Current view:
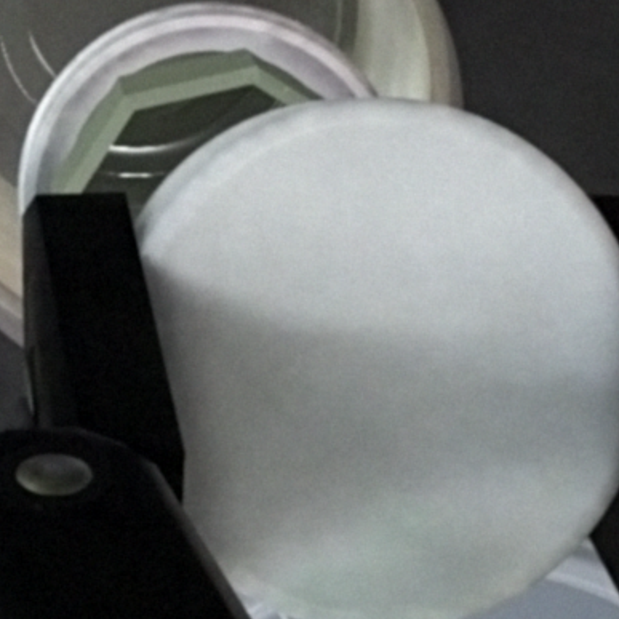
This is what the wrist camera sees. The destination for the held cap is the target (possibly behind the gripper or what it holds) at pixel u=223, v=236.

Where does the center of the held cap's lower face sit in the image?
(348,348)

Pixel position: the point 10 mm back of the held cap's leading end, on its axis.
(374,358)

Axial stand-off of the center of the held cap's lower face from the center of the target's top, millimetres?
Hard to tell from nearly end-on: roughly 28 to 49 mm. A side view would help.

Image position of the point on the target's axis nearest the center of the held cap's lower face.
(272,357)

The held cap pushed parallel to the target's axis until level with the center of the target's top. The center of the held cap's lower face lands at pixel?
(286,229)

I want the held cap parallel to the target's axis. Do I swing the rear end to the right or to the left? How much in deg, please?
1.2° left

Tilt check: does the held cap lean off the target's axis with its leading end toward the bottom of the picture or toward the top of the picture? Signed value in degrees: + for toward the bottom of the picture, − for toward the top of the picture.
12.2

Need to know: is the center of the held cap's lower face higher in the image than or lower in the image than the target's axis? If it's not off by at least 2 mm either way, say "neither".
neither

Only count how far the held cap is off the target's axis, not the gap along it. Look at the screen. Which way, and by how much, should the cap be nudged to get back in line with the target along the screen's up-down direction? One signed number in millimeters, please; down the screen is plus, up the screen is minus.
+0.6 mm

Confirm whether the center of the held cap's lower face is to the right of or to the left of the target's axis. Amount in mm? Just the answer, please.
5.2 mm right
